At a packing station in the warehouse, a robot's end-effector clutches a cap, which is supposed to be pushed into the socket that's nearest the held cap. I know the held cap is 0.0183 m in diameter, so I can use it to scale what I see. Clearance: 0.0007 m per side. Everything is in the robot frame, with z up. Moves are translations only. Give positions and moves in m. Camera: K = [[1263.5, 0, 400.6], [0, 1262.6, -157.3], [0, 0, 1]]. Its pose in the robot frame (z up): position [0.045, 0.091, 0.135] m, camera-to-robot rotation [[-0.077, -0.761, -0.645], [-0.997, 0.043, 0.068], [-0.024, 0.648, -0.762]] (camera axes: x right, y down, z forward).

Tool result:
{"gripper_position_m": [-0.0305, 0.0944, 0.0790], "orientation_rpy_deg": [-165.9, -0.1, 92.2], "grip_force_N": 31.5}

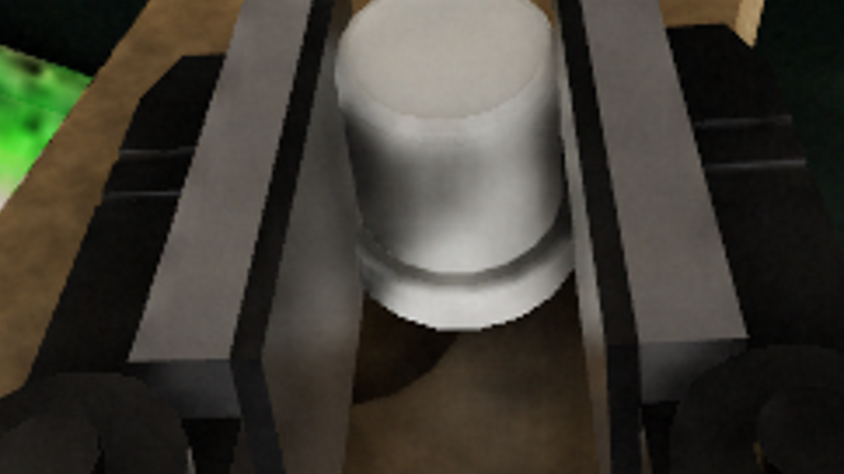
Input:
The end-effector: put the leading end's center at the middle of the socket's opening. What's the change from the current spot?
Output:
[-0.0037, 0.0093, 0.0022]
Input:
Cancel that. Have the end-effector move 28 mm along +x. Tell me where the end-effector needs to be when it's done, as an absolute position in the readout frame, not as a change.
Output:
[-0.0025, 0.0944, 0.0790]
